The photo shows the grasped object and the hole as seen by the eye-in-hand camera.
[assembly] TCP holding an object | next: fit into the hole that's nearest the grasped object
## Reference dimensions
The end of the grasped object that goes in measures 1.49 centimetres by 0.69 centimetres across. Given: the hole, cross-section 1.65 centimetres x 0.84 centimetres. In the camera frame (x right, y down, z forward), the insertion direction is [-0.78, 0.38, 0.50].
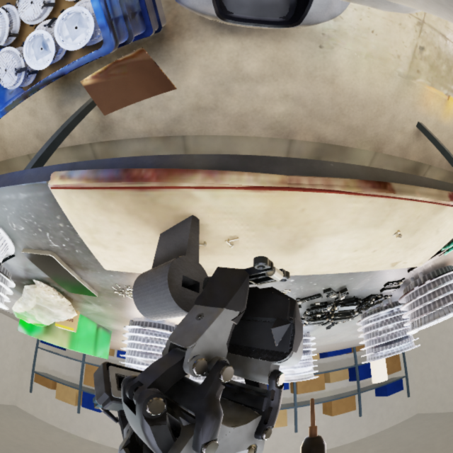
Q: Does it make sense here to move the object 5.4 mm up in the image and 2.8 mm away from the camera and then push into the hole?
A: No. Swing the object's rear end 4.8° up in the image and 3.6° away from the camera, pivoting on its leading end. Then make that move, and push it straight in.
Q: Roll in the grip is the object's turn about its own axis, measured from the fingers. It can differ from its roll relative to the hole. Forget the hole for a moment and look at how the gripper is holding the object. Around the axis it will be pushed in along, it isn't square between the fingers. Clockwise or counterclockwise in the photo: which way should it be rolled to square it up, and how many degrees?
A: clockwise, 6.8 degrees
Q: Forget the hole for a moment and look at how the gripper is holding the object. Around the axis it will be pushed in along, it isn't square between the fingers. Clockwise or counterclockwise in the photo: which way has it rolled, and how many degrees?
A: counterclockwise, 6.8 degrees
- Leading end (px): (210, 286)
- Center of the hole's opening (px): (191, 284)
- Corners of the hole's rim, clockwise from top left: (182, 274), (199, 282), (199, 293), (181, 286)
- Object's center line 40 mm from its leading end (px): (265, 275)
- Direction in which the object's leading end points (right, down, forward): [-0.77, 0.30, 0.57]
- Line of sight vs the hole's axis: 46.2°
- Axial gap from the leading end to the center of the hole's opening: 18.7 mm
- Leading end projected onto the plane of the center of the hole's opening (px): (190, 292)
